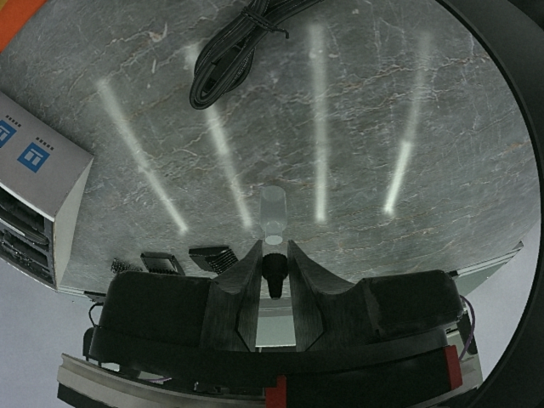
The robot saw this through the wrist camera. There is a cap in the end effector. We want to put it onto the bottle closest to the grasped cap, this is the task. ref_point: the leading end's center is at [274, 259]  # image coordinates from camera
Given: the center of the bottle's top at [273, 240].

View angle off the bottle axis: 57°
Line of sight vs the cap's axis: 62°
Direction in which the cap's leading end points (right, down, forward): [-0.02, -0.75, 0.66]
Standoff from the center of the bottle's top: 18.3 mm
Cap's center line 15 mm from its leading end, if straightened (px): [275, 281]
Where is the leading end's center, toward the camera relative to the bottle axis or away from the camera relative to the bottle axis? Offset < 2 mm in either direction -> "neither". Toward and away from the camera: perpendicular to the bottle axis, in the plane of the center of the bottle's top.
Toward
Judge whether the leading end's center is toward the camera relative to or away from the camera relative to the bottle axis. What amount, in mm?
Toward, 7.4 mm
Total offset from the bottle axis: 7.4 mm
